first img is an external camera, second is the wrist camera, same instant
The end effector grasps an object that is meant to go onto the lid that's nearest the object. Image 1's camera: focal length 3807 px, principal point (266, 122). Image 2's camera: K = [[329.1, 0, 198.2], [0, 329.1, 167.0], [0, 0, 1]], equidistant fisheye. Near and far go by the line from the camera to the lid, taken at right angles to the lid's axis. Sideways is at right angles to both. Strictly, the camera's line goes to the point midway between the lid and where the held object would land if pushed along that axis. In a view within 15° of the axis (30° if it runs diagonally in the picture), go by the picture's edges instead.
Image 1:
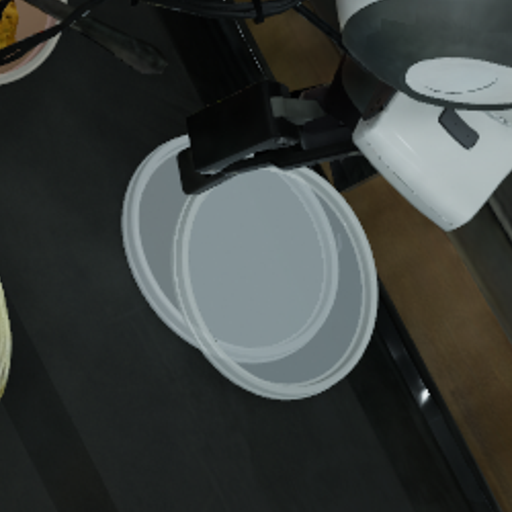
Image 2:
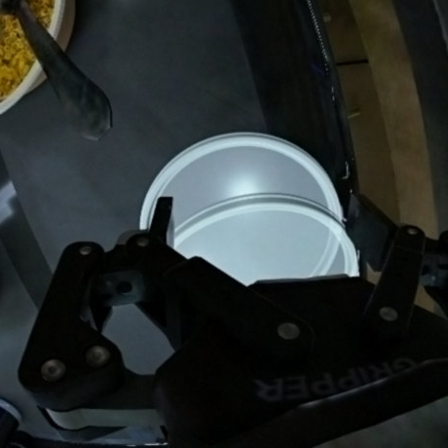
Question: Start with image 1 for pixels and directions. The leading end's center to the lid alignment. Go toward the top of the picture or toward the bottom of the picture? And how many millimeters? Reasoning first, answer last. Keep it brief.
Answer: Leading end at (272, 277), lid at (237, 241)
Gap along the axis ≈ 11.4 mm
Pushed straight on, it lands at (260, 286)
Its miss has a component of 49.4 px toward the bottom of the picture
Scale that way ≈ 2.05 px/mm
Offset = 49.4 / 2.05 = 24.1 mm
Final answer: 24.1 mm up
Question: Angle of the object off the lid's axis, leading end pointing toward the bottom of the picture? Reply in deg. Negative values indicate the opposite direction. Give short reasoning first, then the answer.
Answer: Leading end at (272, 277)
10 mm back along its center line: (284, 273)
If it were straight, that would be at (283, 270)
The difference has a component of 3.4 px toward the bottom of the picture
At about 2.07 px/mm, that's 3.4 / 2.07 = 1.6 mm
Its rear end leans asin(1.6 / 10) = 9° that way, so its leading end points toward the top of the picture
Final answer: -9
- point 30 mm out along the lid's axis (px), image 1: (269, 218)
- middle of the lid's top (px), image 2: (243, 240)
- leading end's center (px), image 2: (255, 286)
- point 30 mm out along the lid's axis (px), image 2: (249, 268)
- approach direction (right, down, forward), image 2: [0.03, -0.25, 0.97]
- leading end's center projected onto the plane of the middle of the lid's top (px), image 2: (252, 275)
